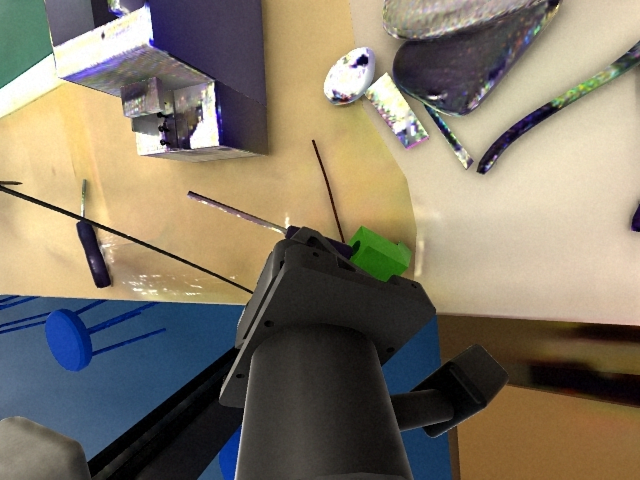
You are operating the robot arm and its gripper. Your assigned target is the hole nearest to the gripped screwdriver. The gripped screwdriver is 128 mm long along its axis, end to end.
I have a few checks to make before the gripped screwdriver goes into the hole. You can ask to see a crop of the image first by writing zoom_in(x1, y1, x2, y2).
zoom_in(300, 210, 400, 310)
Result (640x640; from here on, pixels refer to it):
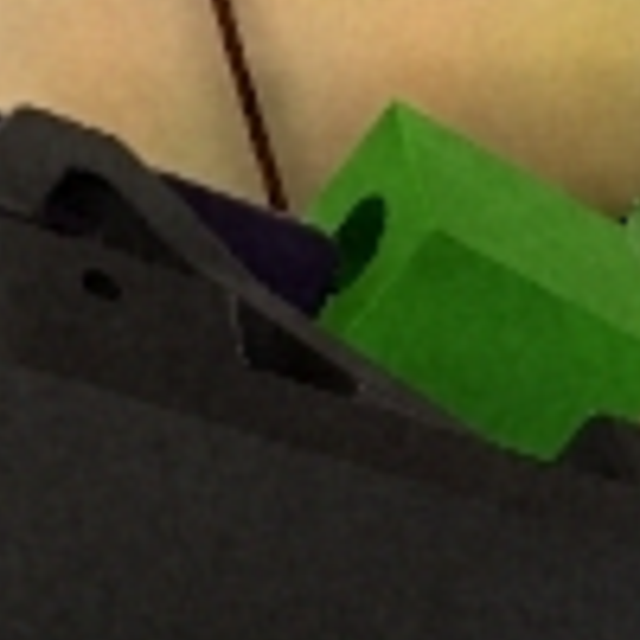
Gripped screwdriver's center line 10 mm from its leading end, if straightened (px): [259, 247]
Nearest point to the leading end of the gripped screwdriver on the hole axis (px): [344, 237]

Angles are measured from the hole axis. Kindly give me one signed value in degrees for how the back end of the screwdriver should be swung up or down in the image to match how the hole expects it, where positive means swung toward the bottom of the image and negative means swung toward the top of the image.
-7°

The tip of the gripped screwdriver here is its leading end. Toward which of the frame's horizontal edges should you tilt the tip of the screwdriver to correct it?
Toward the bottom edge
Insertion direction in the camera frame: [0.86, 0.44, 0.26]
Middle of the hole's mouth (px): [354, 243]
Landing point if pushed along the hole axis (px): [335, 287]
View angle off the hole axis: 67°
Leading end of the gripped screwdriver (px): [324, 281]
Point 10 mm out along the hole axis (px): [290, 209]
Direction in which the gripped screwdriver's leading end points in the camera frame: [0.91, 0.33, 0.27]

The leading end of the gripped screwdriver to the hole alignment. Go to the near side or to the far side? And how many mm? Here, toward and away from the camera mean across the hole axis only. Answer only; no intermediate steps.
Far side, 1.1 mm
